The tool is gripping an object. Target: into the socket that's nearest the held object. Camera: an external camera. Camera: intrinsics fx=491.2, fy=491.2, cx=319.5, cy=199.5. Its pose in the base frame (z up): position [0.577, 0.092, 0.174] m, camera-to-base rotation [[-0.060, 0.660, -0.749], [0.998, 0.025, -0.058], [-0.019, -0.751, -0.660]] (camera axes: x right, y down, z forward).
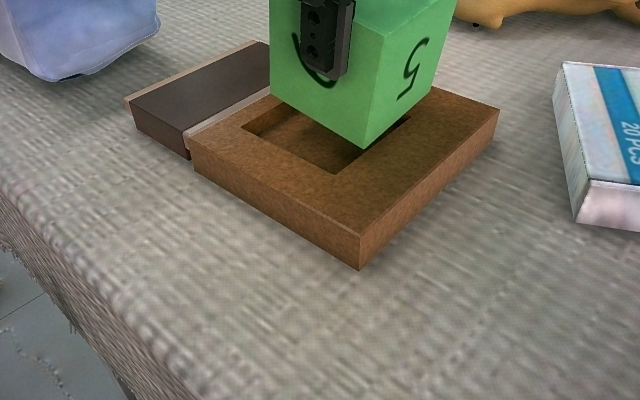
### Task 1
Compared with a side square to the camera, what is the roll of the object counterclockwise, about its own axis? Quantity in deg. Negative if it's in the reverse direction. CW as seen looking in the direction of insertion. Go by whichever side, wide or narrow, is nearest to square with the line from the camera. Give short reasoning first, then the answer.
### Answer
Across its bottom, its midline runs from (307,68) to (399,119)
Square to the camera, that would run from (294,84) to (408,100)
So it's rolled about 32° clockwise
Answer: -32
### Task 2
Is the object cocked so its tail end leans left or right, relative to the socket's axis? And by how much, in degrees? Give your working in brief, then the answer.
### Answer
Bottom at (351,92)
50 mm back along its center line: (363,11)
If it were straight, that would be at (353,3)
The difference has a component of 9.5 px right
At about 2.02 px/mm, that's 9.5 / 2.02 = 4.7 mm
Its tail end leans asin(4.7 / 50) = 5° that way, so its bottom points left
Answer: 5° right
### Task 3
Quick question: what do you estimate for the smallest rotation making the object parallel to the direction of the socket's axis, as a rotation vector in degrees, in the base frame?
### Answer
[6, -9, 0]
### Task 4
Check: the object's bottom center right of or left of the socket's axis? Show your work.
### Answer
Bottom at (351,92), socket at (326,121)
Gap along the axis ≈ 12.2 mm
Pushed straight in, it lands at (350,111)
Its miss has a component of 24.1 px right
Scale that way ≈ 1.73 px/mm
Offset = 24.1 / 1.73 = 13.9 mm
Answer: Right
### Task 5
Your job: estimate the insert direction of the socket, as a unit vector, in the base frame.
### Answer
[0.00, 0.00, -1.00]
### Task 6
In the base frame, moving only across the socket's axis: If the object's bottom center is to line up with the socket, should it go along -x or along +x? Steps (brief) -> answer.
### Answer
Move right ≈ -13.9 mm, along [-0.03, 1.00, 0.00]
Move farther from the camera ≈ -11.2 mm, along [-1.00, -0.03, 0.00]
x: -13.9 × -0.03 + -11.2 × -1.0 = 11.6 mm
Answer: +x
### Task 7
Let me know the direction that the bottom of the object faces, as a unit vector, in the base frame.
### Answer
[-0.16, -0.10, -0.98]
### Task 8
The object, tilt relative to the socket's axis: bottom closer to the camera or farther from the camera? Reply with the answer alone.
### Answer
Farther
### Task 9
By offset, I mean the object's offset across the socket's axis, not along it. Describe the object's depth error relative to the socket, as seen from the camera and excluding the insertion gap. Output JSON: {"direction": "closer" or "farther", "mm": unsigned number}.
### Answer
{"direction": "farther", "mm": 11.2}
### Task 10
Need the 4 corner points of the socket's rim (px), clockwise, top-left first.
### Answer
(239,127), (320,80), (411,116), (334,175)
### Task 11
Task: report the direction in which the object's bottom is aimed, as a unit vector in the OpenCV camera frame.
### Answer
[-0.07, 0.63, 0.77]
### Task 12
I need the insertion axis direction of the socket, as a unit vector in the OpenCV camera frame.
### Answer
[0.02, 0.75, 0.66]
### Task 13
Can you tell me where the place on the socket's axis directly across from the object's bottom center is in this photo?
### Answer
(326,102)
